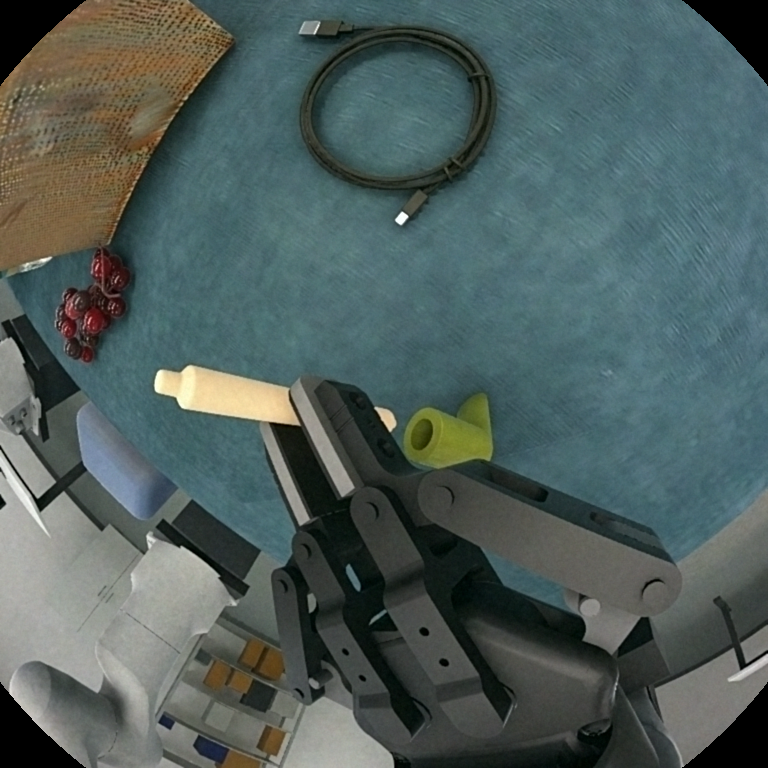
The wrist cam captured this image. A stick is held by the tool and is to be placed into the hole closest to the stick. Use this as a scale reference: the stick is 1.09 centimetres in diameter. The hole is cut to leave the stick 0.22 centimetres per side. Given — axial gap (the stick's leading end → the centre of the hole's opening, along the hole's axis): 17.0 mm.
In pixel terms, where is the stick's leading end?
(392, 423)
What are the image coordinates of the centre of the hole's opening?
(421, 434)
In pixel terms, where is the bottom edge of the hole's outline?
(415, 450)
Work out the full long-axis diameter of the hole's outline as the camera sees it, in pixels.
33
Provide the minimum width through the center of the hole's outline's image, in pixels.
21
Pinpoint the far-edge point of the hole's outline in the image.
(412, 431)
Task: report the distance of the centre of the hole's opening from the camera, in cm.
15.7 cm
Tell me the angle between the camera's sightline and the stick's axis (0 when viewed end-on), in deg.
35
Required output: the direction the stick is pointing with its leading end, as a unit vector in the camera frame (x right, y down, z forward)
[0.58, 0.18, 0.79]
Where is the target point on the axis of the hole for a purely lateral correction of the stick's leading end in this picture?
(392, 424)
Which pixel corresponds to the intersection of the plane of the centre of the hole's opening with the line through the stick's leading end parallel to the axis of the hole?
(421, 433)
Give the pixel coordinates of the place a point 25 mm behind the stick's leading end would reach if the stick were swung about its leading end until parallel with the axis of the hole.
(343, 405)
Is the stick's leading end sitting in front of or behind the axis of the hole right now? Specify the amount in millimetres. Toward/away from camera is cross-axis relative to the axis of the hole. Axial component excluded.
0 mm
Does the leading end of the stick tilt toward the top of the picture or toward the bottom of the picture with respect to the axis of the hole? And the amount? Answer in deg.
6 deg up
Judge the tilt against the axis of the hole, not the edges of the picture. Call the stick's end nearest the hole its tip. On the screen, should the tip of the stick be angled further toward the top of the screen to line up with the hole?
No
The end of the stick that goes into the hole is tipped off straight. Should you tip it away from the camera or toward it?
toward
